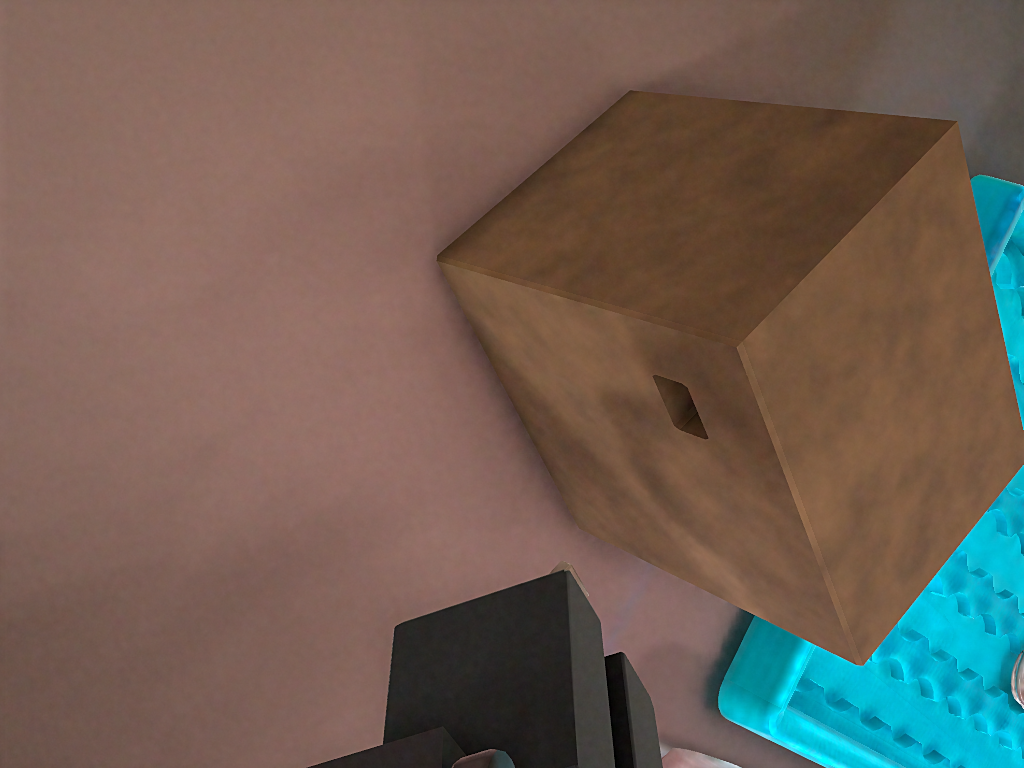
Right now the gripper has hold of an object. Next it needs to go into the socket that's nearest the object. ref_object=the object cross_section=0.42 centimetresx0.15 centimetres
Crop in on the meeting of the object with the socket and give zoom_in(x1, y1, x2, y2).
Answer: zoom_in(550, 360, 850, 660)
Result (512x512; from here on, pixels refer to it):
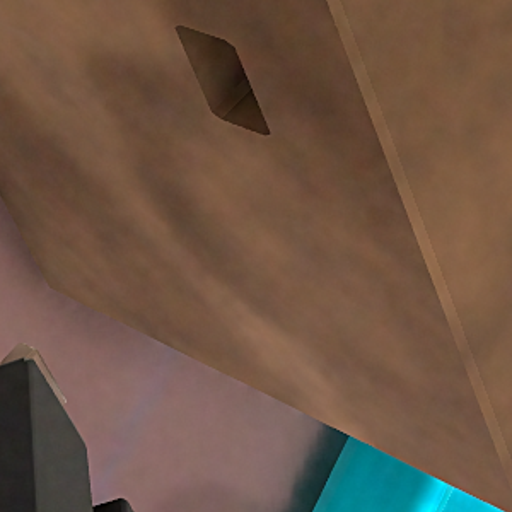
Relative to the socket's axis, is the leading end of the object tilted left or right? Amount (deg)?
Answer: left, 1°
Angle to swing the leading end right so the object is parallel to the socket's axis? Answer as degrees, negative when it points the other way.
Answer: 1
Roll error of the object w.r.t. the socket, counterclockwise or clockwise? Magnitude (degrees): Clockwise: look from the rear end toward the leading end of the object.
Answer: counterclockwise, 3°
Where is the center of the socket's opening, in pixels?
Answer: (222, 80)
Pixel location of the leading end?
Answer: (44, 370)
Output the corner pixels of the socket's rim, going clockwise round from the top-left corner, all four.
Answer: (172, 22), (232, 42), (272, 138), (213, 116)
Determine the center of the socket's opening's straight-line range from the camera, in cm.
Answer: 11.6 cm
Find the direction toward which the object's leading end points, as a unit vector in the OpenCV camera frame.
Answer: [0.66, -0.64, 0.38]
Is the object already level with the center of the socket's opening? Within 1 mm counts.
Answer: no
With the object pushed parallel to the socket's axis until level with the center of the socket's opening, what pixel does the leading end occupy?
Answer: (275, 127)
